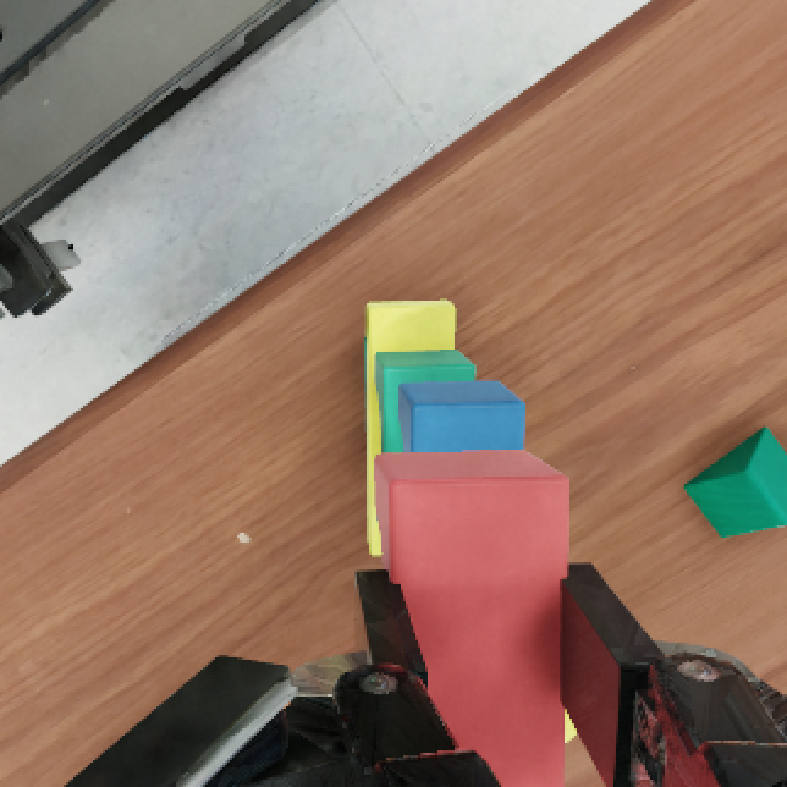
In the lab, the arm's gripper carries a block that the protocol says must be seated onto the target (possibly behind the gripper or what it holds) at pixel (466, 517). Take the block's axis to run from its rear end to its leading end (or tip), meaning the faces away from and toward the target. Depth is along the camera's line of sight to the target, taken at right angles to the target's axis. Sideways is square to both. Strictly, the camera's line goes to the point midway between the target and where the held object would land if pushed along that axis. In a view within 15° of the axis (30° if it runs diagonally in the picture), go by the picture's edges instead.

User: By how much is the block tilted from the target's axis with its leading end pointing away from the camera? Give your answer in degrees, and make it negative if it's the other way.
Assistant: +6
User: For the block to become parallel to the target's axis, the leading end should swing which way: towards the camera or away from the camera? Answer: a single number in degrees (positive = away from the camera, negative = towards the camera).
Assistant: -6
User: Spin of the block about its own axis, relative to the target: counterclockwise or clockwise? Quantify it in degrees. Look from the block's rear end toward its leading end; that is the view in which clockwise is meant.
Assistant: 0 degrees
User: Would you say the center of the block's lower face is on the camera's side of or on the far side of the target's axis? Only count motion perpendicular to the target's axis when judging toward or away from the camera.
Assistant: Camera's side
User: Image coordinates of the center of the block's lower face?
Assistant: x=450, y=600
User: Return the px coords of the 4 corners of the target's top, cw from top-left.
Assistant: x=411, y=404, x=527, y=401, x=517, y=623, x=408, y=626
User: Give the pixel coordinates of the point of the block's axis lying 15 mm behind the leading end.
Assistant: x=463, y=626
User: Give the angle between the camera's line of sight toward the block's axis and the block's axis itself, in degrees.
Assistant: 20
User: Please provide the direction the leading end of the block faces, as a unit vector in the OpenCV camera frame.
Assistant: [0.01, -0.16, 0.99]
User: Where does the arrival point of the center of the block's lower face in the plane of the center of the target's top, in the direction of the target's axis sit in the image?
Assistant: x=410, y=504
